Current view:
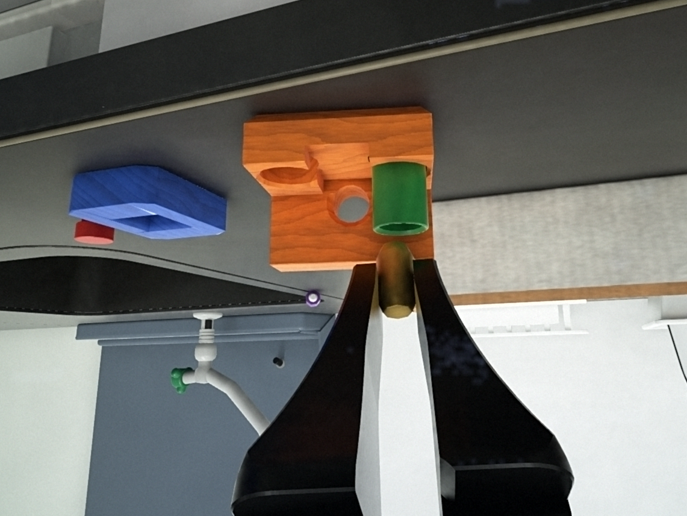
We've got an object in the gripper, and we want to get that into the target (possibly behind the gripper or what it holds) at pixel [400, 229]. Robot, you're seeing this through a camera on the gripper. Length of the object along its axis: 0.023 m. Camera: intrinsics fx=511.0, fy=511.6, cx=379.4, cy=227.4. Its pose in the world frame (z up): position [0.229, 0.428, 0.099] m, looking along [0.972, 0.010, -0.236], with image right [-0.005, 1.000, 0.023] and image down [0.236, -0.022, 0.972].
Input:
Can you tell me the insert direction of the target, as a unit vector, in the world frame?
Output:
[0.00, 0.00, -1.00]
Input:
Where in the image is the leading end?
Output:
(394, 248)
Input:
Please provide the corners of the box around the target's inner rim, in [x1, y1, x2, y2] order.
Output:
[377, 223, 423, 234]
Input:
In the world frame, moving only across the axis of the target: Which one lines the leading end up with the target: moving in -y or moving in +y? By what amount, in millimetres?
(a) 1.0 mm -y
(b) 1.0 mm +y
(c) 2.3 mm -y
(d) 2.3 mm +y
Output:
d
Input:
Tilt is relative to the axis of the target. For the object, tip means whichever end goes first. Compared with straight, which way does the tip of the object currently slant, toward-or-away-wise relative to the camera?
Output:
Away from the camera
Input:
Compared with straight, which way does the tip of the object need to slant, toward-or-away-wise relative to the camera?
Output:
Toward the camera
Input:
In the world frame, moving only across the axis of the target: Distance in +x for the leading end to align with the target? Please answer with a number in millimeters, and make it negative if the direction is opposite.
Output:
1.5
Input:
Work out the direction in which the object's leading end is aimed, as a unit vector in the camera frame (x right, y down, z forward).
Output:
[-0.02, -0.79, 0.61]
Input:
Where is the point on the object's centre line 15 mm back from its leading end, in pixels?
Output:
(396, 288)
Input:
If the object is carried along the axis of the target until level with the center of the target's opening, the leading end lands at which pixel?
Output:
(393, 228)
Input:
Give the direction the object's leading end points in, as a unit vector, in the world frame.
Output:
[0.41, 0.00, -0.91]
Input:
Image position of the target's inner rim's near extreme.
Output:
(400, 223)
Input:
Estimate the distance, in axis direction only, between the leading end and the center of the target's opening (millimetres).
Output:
6.5 mm
